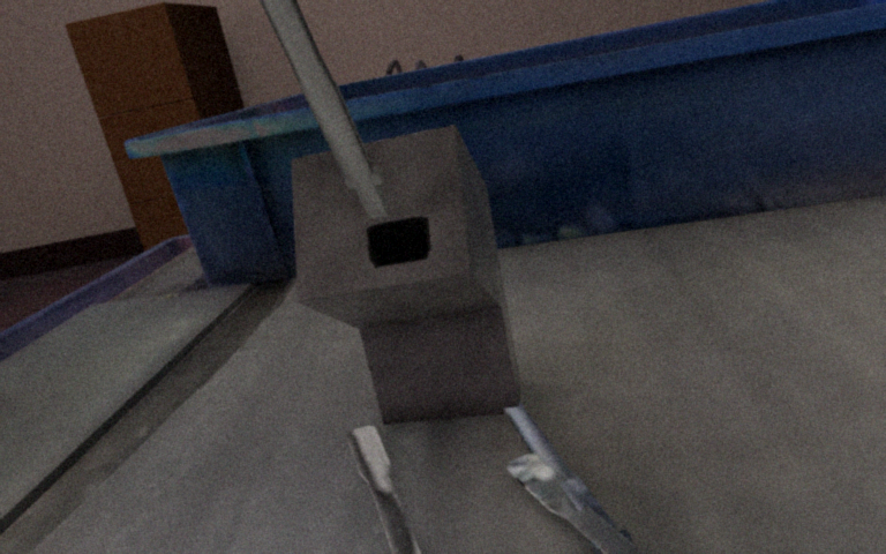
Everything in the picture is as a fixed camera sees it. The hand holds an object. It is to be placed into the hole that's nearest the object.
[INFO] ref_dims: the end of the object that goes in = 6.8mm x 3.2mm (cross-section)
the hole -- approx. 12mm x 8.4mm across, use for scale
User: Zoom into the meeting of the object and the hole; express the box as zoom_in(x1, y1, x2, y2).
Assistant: zoom_in(300, 120, 500, 320)
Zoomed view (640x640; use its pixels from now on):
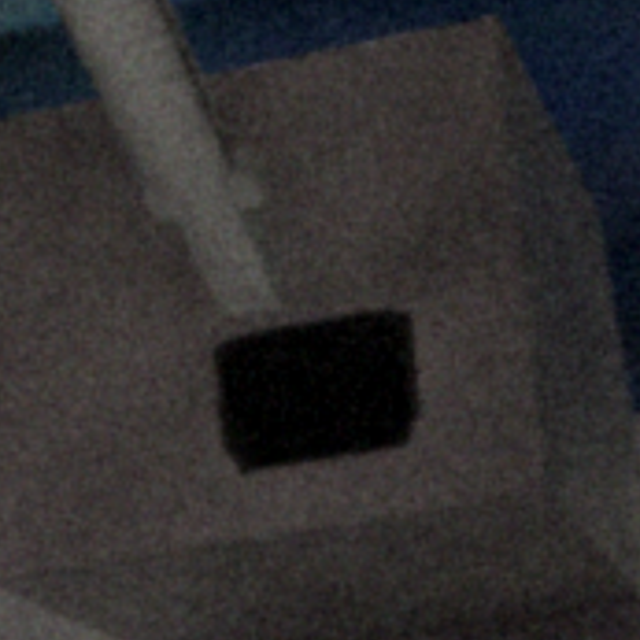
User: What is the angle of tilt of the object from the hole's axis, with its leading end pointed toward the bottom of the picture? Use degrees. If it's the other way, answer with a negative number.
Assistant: 24
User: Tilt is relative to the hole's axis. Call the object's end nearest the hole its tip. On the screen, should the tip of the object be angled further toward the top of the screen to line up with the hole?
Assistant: Yes
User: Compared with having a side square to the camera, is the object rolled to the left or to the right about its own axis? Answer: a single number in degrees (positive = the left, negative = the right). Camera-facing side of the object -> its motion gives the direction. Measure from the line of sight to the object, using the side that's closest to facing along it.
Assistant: 23
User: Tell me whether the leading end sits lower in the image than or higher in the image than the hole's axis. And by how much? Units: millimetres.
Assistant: 6 mm higher
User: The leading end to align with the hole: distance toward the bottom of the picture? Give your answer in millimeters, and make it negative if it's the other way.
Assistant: 6
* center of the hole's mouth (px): (316, 390)
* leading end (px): (253, 296)
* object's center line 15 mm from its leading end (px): (174, 123)
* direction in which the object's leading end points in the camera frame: [0.24, 0.60, 0.77]
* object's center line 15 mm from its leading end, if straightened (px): (165, 212)
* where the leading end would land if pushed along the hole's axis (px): (268, 310)
